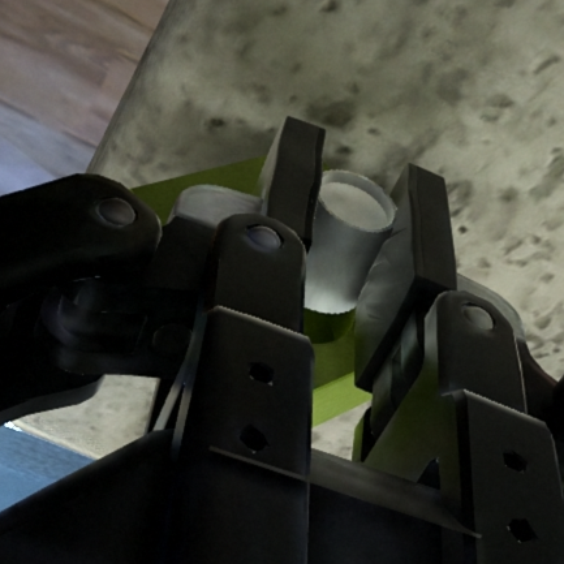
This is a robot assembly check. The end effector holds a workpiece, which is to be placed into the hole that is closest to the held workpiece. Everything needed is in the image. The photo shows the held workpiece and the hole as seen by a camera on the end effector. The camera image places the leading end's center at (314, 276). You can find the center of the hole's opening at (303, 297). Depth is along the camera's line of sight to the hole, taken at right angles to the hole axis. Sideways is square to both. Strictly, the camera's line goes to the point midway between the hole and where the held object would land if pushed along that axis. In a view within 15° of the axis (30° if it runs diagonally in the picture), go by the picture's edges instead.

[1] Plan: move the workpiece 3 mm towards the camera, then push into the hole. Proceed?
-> No. That move goes the wrong way. Tilt the workpiece's tail end 7° towards the camera, pivoting on its leading end. Move the workpiece 3 mm away from the camera. Then push it straight in.
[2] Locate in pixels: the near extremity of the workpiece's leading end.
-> (296, 306)
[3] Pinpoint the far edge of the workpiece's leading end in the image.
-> (330, 248)
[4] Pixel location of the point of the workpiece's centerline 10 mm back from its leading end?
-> (336, 235)
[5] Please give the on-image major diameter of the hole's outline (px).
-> 112
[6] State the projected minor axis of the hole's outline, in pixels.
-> 82
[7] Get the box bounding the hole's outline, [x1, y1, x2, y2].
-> [249, 254, 355, 343]
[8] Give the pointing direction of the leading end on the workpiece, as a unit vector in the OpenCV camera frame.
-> [-0.37, 0.70, 0.62]
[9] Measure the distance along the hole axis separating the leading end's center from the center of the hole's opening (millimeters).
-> 9
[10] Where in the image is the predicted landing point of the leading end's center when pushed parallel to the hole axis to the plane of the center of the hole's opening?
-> (296, 306)
